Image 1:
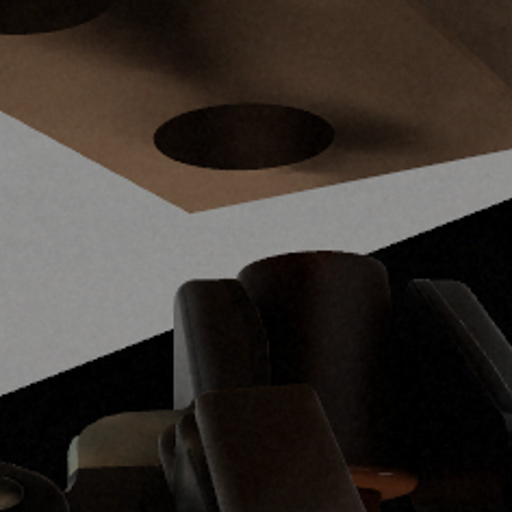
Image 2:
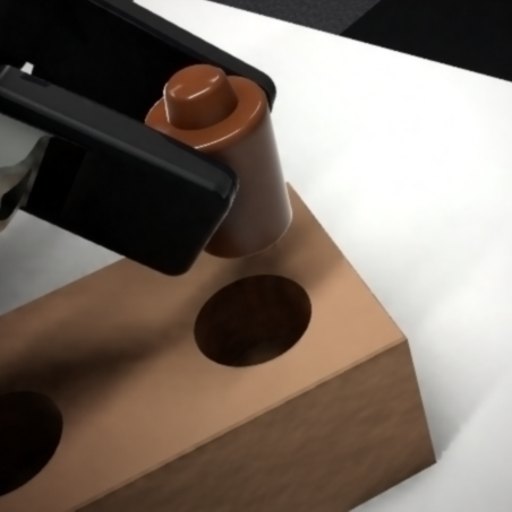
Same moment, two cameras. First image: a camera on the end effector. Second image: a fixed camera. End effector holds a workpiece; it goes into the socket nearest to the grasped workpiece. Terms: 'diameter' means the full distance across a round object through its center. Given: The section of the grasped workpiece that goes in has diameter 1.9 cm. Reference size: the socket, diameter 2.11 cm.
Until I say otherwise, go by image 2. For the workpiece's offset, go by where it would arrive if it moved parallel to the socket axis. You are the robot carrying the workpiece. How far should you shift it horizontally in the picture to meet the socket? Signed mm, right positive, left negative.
-4.2 mm
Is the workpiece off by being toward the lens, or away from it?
Away from the lens, 6.0 mm.
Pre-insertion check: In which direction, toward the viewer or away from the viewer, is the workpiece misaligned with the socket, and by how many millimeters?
Away from the viewer, 6.0 mm
